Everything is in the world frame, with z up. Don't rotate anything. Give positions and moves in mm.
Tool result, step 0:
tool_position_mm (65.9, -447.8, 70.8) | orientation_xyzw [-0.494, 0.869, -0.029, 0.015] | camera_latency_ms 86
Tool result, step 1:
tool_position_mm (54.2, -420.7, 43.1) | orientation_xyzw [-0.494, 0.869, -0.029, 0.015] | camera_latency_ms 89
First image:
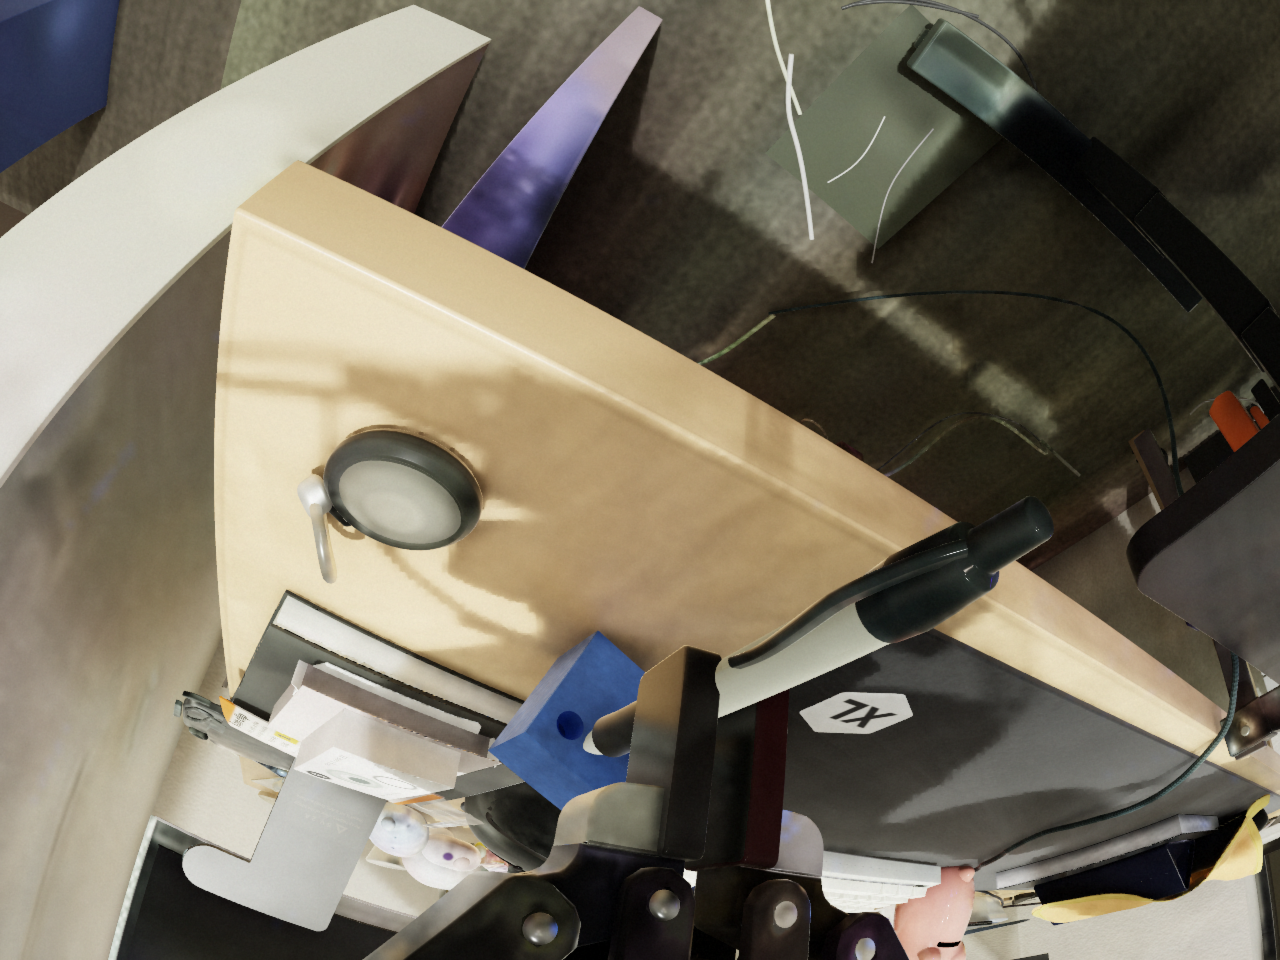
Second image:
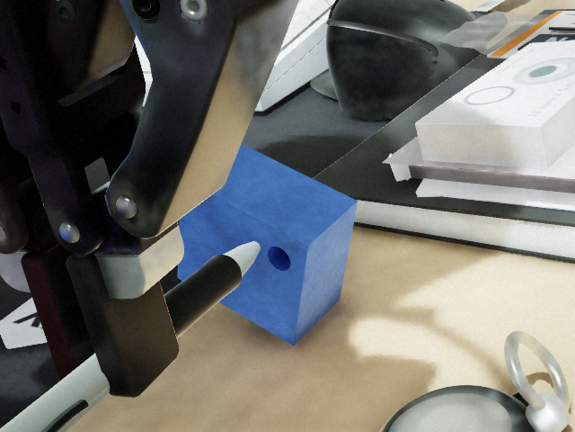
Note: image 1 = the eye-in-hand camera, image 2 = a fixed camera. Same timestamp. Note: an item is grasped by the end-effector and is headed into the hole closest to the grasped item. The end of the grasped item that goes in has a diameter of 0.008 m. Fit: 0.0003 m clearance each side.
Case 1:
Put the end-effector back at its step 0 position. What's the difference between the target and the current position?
(11.7, -27.1, 27.7)
